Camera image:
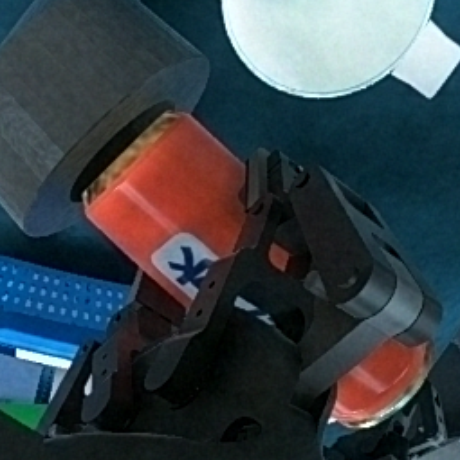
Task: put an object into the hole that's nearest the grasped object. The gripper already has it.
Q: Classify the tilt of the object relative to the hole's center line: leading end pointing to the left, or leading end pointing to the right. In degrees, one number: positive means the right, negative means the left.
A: -0.3

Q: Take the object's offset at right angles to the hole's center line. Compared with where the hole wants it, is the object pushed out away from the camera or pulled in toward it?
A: Pulled in

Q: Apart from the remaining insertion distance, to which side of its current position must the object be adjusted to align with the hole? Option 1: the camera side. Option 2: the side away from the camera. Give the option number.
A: 2

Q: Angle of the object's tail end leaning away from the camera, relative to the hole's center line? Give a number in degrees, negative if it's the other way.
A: 13.0

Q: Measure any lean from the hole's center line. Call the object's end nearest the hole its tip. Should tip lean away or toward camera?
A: away

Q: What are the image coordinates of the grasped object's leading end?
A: [125, 152]

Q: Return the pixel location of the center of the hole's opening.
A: [124, 153]

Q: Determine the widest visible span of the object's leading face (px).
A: 125 px

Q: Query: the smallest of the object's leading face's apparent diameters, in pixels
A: 4 px

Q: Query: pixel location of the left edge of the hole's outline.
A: [73, 202]

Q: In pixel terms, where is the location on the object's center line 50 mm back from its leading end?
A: [220, 241]

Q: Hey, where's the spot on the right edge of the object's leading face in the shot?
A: [169, 108]

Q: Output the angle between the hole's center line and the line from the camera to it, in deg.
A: 75.4 degrees

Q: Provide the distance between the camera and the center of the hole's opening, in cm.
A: 22.4 cm

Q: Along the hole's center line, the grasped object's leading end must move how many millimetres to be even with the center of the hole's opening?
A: 5.1 mm

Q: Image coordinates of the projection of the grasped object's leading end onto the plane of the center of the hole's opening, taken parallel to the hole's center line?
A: [116, 143]

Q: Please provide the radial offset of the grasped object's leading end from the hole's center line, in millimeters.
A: 19.4 mm
